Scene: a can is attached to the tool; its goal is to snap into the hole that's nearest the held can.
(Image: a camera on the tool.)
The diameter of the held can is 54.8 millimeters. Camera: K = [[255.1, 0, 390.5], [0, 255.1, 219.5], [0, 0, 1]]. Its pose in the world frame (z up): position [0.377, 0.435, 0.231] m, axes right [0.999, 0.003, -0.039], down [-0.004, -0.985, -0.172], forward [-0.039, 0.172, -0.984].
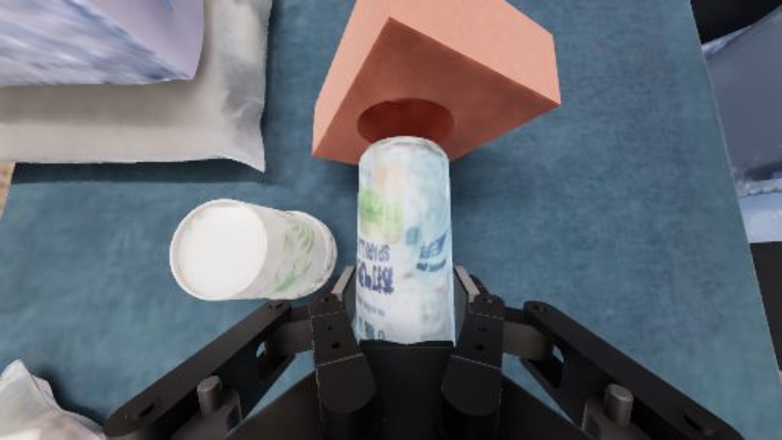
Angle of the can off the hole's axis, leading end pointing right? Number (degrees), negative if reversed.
0
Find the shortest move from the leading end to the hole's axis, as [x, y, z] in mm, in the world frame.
[0.9, 0.0, 8.7]
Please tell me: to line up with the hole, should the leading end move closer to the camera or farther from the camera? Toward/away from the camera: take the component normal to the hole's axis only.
Closer
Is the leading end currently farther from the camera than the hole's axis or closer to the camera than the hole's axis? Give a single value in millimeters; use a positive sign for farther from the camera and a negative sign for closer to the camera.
8.7
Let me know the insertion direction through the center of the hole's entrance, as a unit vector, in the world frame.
[0.00, 1.00, 0.00]
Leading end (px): [403, 154]
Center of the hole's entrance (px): [405, 128]
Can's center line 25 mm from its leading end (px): [403, 193]
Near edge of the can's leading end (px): [403, 135]
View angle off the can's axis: 66°
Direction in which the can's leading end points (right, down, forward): [0.00, -0.99, 0.17]
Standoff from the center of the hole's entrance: 12.6 mm
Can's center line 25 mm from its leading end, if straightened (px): [403, 193]
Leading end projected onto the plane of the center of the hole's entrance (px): [403, 136]
